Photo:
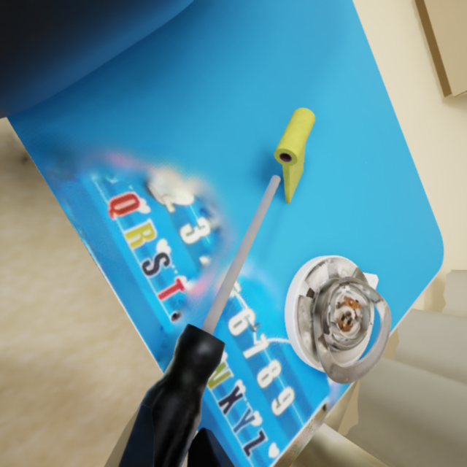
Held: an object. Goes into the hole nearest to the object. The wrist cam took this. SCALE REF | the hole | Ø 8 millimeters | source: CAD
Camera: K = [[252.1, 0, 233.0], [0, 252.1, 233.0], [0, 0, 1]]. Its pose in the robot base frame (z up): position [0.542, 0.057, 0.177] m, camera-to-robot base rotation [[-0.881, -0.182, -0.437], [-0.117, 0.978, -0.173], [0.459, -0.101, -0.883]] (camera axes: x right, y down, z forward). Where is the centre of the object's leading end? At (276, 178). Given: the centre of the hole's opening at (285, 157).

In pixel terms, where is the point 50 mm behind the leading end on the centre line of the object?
(249, 238)
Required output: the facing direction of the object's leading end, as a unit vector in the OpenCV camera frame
[0.39, -0.80, 0.46]
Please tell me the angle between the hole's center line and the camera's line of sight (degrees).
52°
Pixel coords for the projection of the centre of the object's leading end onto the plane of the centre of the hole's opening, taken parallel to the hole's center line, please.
(288, 152)
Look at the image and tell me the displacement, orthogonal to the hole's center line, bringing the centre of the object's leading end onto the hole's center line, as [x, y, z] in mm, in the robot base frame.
[-2.0, 0.7, -5.1]
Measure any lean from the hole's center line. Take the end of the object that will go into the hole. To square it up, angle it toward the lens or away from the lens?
Toward the lens
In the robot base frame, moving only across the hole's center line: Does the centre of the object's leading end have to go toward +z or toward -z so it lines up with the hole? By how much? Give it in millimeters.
-z, 5.1 mm
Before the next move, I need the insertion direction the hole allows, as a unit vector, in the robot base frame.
[-0.35, -0.94, 0.00]
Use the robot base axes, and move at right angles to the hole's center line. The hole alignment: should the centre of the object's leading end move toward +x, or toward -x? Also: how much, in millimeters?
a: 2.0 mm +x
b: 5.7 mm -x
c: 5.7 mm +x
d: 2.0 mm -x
d
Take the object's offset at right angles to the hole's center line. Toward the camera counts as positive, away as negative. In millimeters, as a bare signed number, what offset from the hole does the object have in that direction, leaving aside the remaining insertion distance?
5.5
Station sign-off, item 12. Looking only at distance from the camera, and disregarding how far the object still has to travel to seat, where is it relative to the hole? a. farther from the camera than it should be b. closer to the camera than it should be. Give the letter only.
b
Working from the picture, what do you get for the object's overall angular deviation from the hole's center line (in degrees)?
9°
